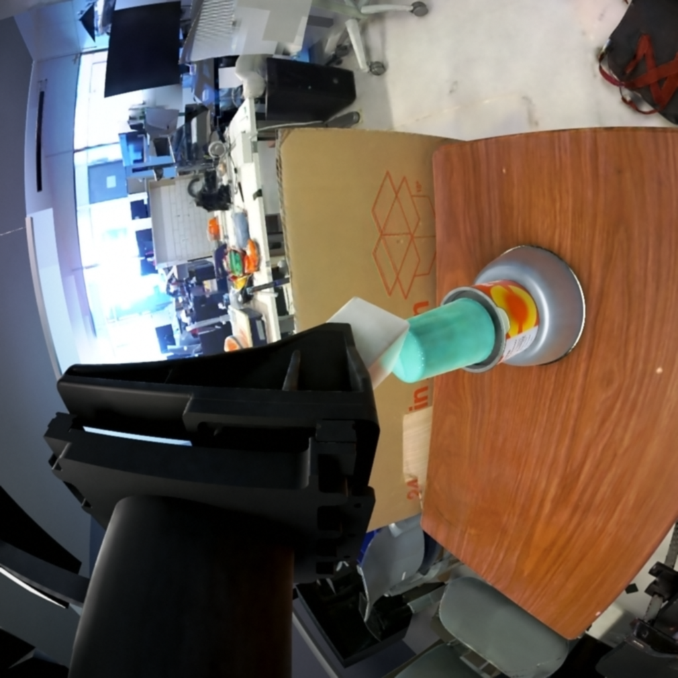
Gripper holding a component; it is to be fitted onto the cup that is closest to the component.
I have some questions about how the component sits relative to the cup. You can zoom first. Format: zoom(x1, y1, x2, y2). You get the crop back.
zoom(290, 210, 510, 430)
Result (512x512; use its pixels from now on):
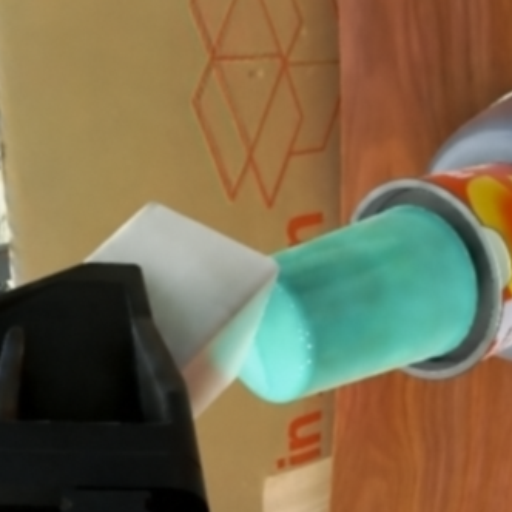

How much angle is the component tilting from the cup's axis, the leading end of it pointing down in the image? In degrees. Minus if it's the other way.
-18

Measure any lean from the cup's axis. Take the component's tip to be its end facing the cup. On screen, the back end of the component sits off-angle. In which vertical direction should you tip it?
Up

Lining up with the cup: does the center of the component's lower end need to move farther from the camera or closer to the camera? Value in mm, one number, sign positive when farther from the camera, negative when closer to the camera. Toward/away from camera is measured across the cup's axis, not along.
9.0

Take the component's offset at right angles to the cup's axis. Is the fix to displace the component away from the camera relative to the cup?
Yes

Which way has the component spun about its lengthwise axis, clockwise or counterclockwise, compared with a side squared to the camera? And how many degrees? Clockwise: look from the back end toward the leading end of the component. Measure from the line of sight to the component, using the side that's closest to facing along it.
Counterclockwise, 23 deg

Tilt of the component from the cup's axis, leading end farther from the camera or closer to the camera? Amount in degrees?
Farther, 20 deg

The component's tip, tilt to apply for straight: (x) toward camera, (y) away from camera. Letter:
x
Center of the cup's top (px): (260, 335)
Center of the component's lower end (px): (196, 289)
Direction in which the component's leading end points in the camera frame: [0.52, -0.44, 0.73]
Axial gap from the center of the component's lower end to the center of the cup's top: 21.5 mm
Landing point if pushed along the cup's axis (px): (263, 271)
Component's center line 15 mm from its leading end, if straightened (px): (144, 303)
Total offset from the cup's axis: 18.2 mm
